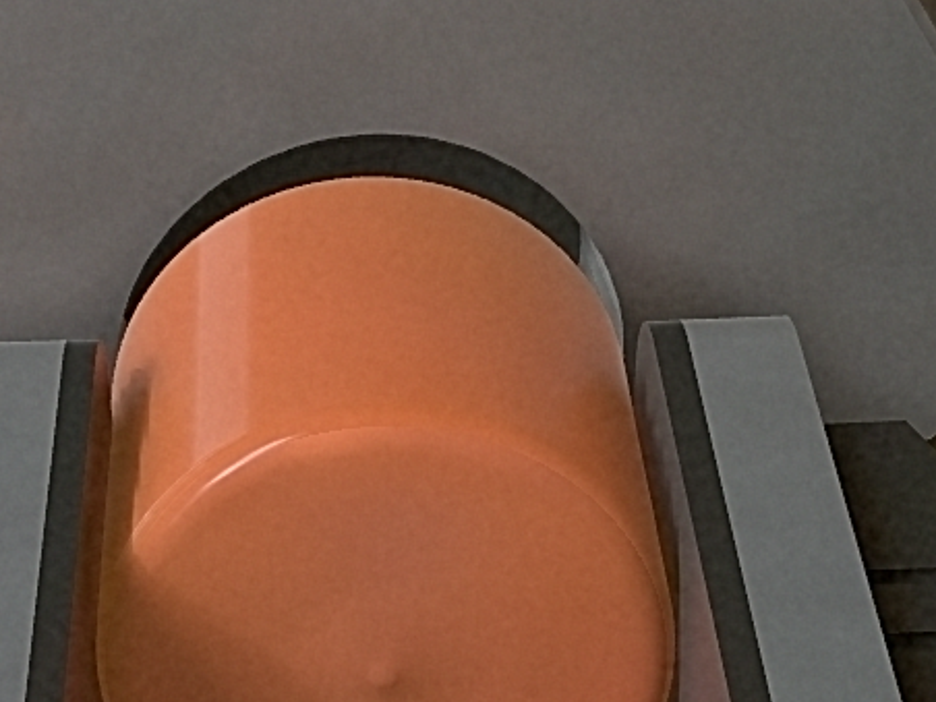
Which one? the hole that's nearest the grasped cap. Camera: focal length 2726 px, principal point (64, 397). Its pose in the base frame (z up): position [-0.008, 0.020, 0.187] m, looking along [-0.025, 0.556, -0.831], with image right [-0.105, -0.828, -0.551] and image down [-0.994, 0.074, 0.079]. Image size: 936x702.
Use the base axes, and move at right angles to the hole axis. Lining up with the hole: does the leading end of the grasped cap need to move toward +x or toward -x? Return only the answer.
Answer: -x

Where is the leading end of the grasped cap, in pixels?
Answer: (366, 409)

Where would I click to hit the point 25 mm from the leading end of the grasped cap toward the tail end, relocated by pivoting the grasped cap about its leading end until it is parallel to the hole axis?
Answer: (416, 672)

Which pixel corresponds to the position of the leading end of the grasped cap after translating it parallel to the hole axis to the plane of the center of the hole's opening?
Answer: (354, 341)

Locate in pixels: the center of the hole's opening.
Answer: (368, 368)

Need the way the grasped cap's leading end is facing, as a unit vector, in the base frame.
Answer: [0.45, 0.40, -0.80]

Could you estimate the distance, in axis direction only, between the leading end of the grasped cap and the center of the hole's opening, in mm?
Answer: 8 mm

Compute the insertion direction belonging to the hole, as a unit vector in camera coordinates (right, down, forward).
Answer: [0.01, -0.47, 0.88]

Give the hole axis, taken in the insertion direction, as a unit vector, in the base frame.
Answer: [0.45, 0.45, -0.77]

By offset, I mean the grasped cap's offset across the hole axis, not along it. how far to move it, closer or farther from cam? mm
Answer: farther, 2 mm

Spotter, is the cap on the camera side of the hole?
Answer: Yes

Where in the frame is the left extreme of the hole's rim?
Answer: (120, 415)

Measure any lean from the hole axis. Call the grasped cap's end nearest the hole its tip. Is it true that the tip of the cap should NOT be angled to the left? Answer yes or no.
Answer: no

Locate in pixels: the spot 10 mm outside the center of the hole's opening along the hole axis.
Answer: (385, 456)
